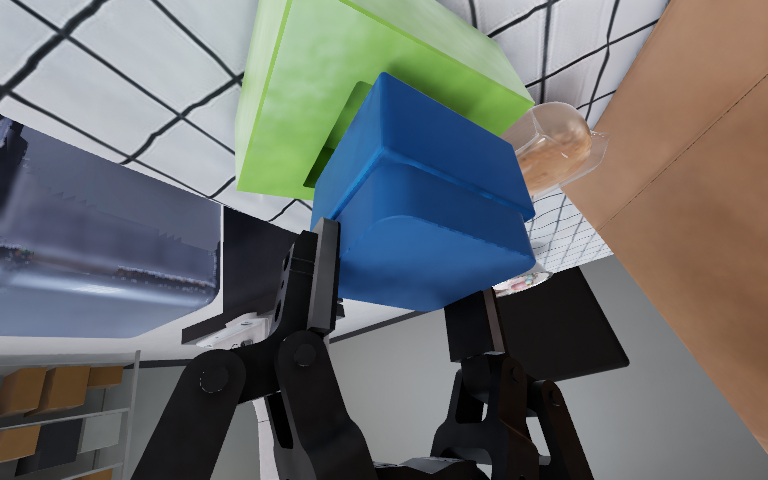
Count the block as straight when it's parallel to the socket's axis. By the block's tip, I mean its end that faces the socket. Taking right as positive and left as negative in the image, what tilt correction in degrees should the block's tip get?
-9.9°
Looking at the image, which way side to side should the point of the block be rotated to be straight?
Left
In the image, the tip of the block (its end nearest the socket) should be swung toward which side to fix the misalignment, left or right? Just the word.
left
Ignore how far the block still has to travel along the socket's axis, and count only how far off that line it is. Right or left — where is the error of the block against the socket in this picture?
Right
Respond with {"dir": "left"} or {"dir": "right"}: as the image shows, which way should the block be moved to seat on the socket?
{"dir": "left"}
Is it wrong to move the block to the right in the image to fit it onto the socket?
Yes
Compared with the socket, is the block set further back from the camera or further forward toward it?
Further forward
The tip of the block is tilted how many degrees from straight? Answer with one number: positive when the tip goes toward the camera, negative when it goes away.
-7.8°
